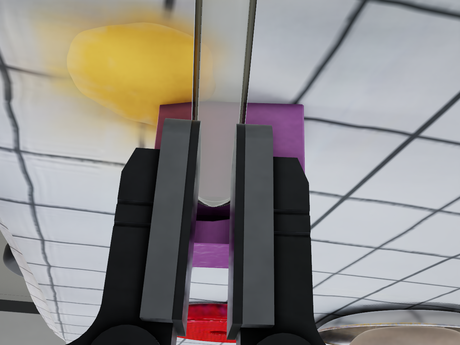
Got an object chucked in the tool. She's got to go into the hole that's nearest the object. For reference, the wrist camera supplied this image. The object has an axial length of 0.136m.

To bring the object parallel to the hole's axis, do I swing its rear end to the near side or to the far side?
Near side
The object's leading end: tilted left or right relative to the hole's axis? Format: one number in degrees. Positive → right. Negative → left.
-5.8
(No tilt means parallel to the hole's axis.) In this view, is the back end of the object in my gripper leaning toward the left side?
No
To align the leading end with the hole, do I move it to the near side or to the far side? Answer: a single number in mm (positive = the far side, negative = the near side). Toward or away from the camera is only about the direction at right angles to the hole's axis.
0.7
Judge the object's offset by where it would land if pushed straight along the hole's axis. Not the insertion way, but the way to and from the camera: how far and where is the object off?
0.7 mm too close to the camera
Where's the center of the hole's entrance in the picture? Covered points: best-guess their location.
(205, 208)
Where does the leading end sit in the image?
(213, 206)
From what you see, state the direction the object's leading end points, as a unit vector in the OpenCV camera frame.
[-0.06, 0.62, 0.79]
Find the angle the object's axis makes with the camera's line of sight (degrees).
34.5°
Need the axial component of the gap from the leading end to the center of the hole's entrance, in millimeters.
2.5 mm
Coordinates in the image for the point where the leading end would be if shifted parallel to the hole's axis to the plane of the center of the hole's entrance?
(213, 210)
